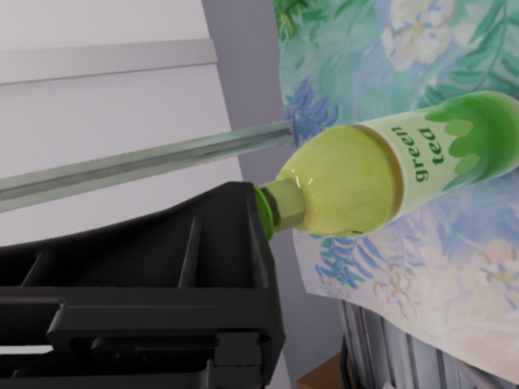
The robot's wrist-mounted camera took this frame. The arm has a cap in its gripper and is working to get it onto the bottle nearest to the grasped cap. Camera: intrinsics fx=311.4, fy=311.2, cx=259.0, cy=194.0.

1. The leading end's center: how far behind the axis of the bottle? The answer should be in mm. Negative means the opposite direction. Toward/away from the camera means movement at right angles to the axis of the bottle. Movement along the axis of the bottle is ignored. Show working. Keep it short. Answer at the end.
Leading end at [254, 213], bottle at [267, 208]
Gap along the axis ≈ 7.6 mm
Pushed straight on, it lands at [267, 208]
Its miss has a component of 0.1 px toward the viewer
Scale that way ≈ 0.84 px/mm
Offset = 0.1 / 0.84 = 0.1 mm
=> -0.1

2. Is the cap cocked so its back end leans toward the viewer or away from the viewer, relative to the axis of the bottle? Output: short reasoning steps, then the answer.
Leading end at [254, 213]
10 mm back along its center line: [237, 219]
If it were straight, that would be at [236, 219]
The difference has a component of 0.6 px toward the viewer
At about 0.69 px/mm, that's 0.6 / 0.69 = 0.9 mm
Its back end leans asin(0.9 / 10) = 5° that way, so its leading end points away from the viewer
=> Toward

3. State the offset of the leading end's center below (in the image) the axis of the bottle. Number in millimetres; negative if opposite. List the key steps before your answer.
Leading end at [254, 213], bottle at [267, 208]
Gap along the axis ≈ 7.6 mm
Pushed straight on, it lands at [267, 208]
Its miss has a component of 0.1 px toward the bottom of the picture
Scale that way ≈ 1.94 px/mm
Offset = 0.1 / 1.94 = 0.1 mm
=> 0.1

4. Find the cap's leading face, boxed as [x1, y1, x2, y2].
[237, 181, 274, 244]

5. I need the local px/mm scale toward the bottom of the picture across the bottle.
1.9

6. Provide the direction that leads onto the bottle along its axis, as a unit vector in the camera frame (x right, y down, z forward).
[0.86, -0.27, 0.42]

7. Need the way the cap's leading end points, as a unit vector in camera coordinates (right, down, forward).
[0.83, -0.26, 0.50]
